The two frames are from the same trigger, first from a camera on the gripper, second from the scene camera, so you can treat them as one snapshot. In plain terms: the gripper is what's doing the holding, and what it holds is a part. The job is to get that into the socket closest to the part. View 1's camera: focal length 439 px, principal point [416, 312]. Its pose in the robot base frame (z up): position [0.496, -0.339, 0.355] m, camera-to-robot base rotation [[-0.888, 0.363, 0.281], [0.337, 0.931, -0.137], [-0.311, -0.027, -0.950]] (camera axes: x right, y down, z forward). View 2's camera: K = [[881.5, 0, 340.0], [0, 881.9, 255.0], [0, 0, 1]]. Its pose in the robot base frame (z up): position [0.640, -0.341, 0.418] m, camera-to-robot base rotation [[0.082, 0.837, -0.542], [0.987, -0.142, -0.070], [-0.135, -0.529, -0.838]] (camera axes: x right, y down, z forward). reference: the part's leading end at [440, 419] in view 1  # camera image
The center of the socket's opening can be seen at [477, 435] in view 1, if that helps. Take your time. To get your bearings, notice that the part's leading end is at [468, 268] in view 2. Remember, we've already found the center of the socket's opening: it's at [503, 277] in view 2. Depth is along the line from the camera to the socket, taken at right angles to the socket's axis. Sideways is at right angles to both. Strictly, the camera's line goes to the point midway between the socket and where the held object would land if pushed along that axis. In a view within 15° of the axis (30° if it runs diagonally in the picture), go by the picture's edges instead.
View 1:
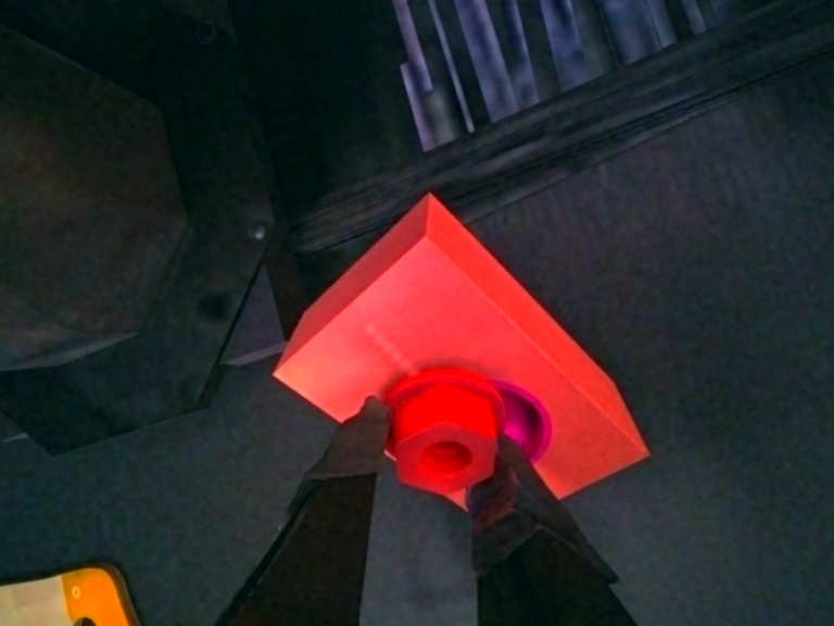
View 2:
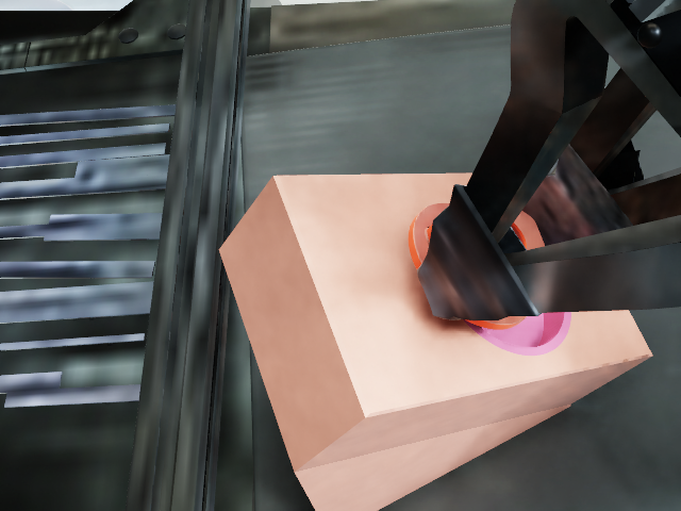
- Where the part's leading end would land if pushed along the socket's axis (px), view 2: [453, 280]
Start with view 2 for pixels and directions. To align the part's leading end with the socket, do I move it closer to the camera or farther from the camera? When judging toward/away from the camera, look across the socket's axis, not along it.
Farther
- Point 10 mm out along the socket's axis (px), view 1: [480, 463]
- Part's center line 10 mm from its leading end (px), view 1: [444, 448]
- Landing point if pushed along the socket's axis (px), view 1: [440, 402]
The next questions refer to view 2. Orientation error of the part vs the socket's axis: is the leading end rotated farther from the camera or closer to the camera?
Closer
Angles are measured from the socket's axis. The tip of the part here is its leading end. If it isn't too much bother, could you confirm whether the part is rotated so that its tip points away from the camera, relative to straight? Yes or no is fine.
No
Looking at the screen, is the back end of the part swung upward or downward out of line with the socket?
upward
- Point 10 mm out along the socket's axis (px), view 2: [528, 257]
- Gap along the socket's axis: 6.1 mm
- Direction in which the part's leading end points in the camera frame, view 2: [-0.50, 0.58, 0.64]
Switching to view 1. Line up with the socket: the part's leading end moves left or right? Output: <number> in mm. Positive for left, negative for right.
-10.1
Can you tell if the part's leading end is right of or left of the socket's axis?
Left
